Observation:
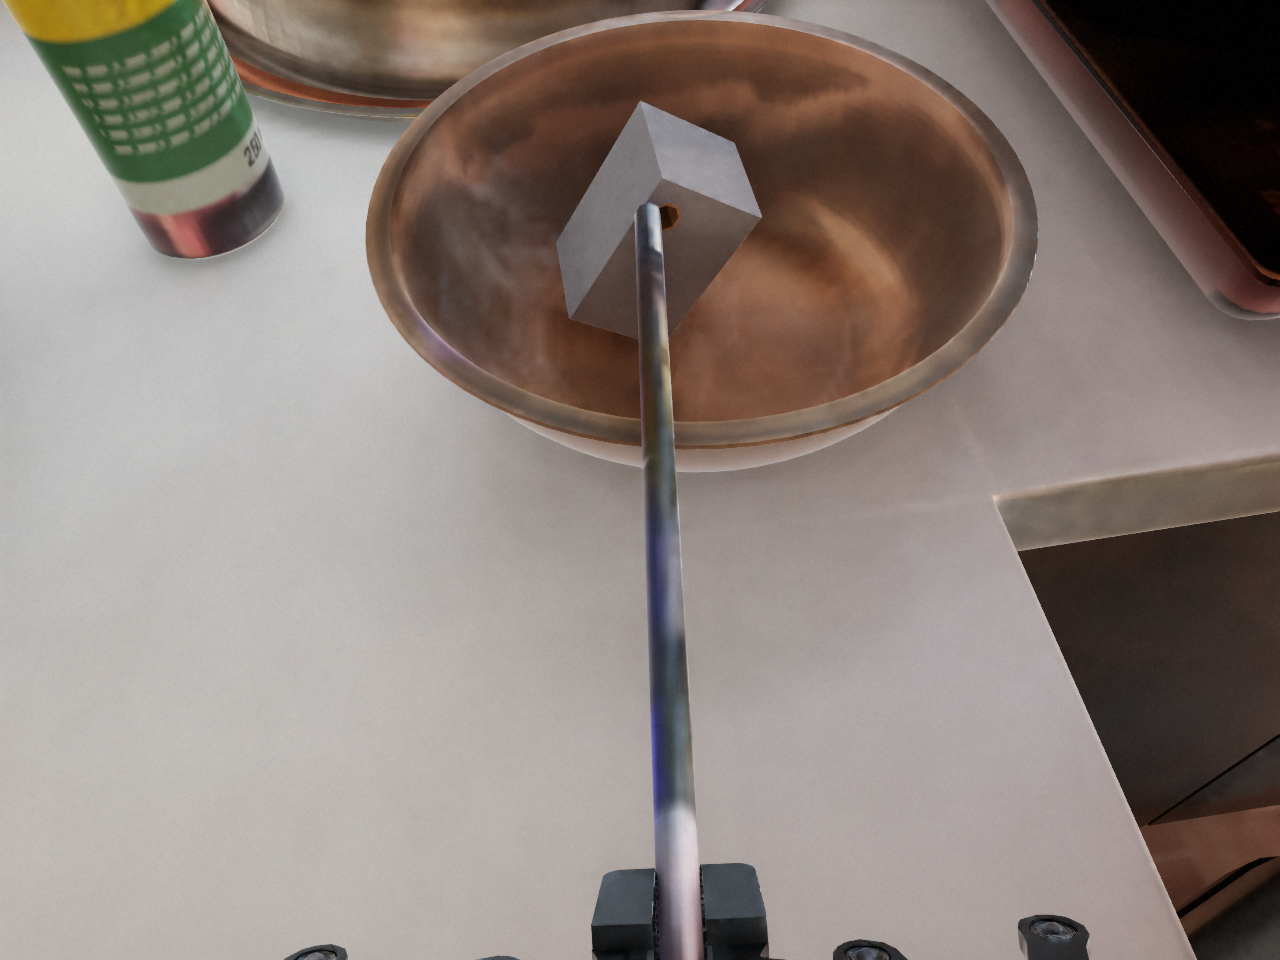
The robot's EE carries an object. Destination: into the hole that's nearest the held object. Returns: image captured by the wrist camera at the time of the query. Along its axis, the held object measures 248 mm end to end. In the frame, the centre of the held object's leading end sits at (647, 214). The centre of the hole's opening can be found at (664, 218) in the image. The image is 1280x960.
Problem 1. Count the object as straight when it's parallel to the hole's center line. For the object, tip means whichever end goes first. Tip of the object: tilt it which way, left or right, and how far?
5° to the left

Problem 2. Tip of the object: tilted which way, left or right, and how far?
5° to the right

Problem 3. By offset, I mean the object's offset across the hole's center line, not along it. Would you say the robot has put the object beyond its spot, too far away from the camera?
No

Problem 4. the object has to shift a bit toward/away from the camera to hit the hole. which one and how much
away, 5 mm

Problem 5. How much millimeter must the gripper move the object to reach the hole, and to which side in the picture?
5 mm to the right

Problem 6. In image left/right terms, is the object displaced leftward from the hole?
Yes

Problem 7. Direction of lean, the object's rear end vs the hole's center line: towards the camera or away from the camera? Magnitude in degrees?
Towards, 14°

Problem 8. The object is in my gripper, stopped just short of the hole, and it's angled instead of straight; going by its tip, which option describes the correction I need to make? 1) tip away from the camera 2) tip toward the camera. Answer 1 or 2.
2
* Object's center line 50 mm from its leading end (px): (651, 299)
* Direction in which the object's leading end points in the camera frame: [-0.01, -0.67, 0.74]
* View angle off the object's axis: 26°
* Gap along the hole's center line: 2 mm
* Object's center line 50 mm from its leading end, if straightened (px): (677, 329)
